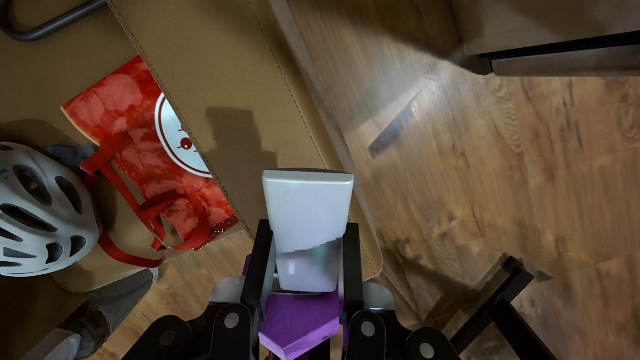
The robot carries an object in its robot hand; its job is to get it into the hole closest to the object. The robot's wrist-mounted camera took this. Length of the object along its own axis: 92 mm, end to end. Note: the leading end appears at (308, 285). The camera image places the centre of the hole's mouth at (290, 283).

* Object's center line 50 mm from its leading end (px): (307, 239)
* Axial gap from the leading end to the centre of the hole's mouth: 0.5 cm
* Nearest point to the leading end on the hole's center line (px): (289, 279)
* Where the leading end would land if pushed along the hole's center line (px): (308, 289)
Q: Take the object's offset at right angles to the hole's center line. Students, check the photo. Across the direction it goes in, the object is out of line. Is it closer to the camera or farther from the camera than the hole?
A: Closer
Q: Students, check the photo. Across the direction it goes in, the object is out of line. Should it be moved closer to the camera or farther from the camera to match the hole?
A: Farther
